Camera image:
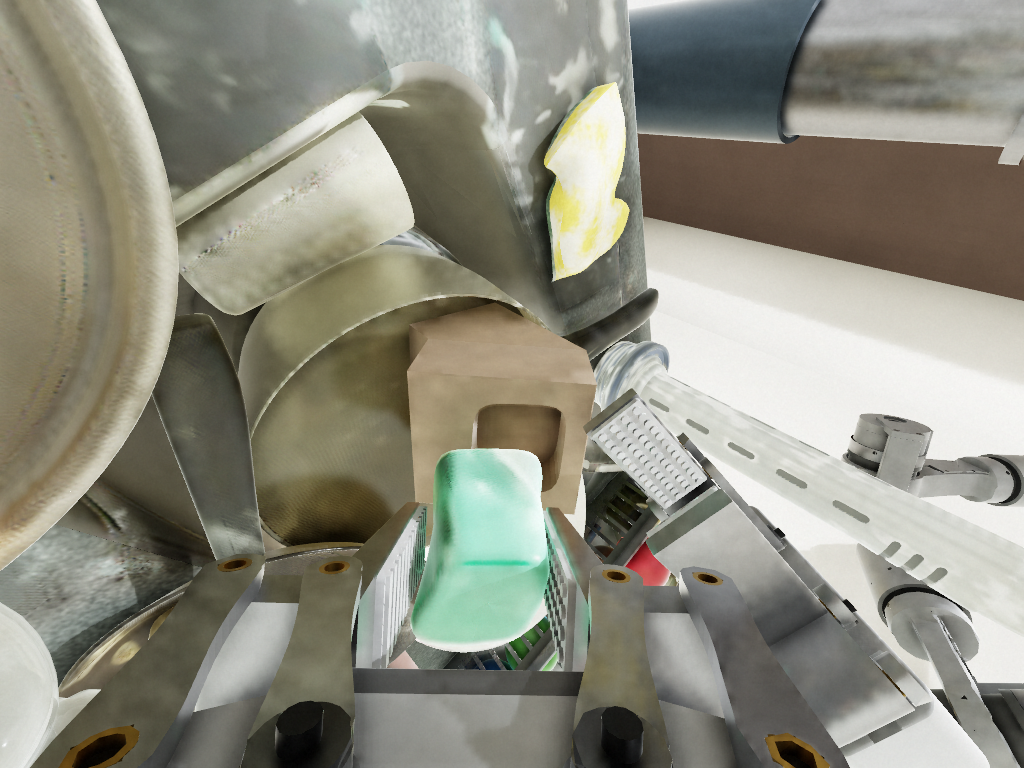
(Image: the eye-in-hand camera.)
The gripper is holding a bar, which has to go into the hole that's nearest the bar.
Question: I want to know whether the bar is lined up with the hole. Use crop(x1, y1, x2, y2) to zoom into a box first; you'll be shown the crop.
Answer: crop(320, 320, 680, 680)
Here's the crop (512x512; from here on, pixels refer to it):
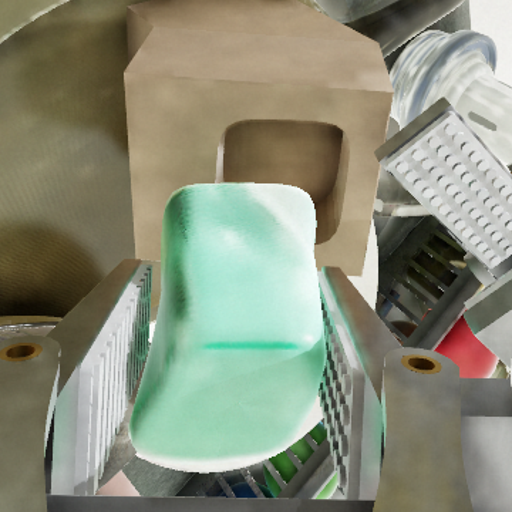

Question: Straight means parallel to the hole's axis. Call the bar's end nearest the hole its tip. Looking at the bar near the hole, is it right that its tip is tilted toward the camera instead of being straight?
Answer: Yes

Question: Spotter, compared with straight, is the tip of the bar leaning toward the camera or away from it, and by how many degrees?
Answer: Toward the camera, 3°

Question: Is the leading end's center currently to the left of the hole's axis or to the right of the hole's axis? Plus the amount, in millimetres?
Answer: left, 10.4 mm

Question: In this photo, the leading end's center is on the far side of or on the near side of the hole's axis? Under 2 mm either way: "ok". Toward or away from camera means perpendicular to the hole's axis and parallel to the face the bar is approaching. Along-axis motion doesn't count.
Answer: ok

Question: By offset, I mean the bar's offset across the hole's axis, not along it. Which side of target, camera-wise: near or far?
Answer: Far.

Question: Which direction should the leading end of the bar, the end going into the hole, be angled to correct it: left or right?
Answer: right

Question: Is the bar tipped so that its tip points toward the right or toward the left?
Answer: Its tip points toward the left.

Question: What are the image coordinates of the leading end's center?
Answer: [236, 250]

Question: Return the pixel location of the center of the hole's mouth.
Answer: [279, 185]

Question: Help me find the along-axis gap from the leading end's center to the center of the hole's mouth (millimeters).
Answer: 29.4 mm

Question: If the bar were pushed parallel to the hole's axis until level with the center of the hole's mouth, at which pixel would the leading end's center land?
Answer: [246, 185]
